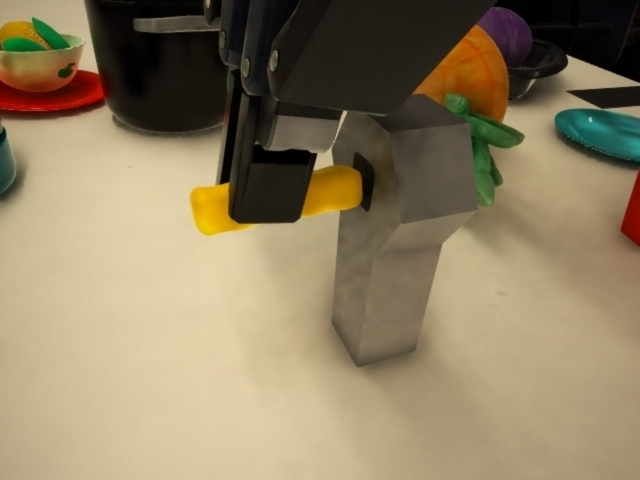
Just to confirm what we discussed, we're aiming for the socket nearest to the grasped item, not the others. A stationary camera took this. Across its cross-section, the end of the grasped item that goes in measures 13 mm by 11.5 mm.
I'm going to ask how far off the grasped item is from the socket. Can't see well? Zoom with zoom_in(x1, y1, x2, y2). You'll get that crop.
zoom_in(290, 120, 400, 230)
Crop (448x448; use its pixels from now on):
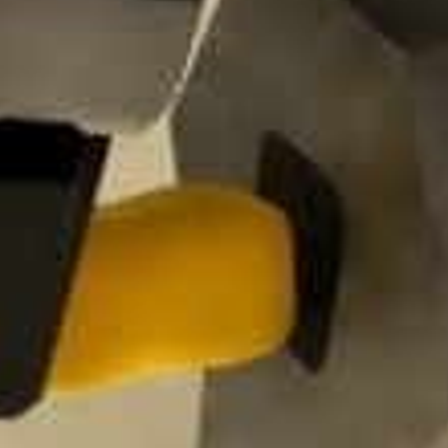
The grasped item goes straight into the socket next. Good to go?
Not yet. Roll the grasped item 17° clockwise, as seen from its back end. Then slide it straight in.
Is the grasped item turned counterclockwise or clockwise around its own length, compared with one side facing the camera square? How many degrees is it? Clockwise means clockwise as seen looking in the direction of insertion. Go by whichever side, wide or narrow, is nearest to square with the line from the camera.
Clockwise, 15°
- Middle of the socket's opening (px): [293, 251]
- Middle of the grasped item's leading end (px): [276, 262]
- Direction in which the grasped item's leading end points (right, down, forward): [0.93, -0.20, 0.32]
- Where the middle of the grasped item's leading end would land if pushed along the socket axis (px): [294, 259]
